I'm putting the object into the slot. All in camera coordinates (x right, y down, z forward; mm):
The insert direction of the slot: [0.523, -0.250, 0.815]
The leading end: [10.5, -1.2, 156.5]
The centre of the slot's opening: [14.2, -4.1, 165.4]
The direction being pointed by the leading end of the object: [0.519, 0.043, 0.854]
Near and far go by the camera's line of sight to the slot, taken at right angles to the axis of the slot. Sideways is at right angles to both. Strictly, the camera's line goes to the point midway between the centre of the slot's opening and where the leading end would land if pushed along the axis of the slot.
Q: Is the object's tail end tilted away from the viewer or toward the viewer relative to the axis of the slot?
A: toward

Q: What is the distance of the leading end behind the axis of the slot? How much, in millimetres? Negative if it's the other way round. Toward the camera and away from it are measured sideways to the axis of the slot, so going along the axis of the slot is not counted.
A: -1.4

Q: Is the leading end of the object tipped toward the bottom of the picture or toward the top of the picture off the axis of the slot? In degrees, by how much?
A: down, 15°

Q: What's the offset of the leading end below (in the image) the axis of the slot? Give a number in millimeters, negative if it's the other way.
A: 1.0
